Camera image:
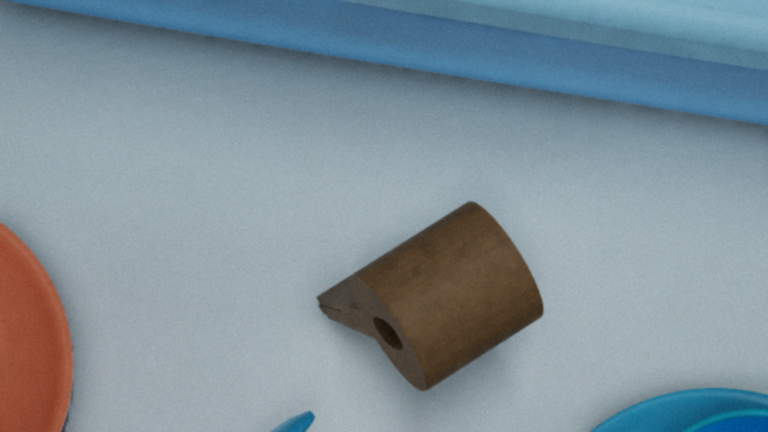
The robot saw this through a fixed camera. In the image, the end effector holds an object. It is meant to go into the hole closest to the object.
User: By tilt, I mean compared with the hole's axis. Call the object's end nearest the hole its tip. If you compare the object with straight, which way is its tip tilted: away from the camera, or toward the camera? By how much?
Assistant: Away from the camera, 3.8 degrees

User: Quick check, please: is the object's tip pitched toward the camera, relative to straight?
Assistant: No

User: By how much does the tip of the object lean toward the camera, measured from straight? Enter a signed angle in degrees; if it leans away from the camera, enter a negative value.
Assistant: -3.8°

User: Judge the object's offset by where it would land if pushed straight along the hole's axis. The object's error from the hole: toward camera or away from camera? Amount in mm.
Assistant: Toward camera, 5 mm.

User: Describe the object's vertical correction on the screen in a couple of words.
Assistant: Move it up

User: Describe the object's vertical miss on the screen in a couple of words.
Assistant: Too far down

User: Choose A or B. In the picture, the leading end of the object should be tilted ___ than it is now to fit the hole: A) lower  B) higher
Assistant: A

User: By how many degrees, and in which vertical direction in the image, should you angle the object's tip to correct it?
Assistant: 2.8° down

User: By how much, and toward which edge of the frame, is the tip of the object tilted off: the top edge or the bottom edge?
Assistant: 2.8° toward the top edge
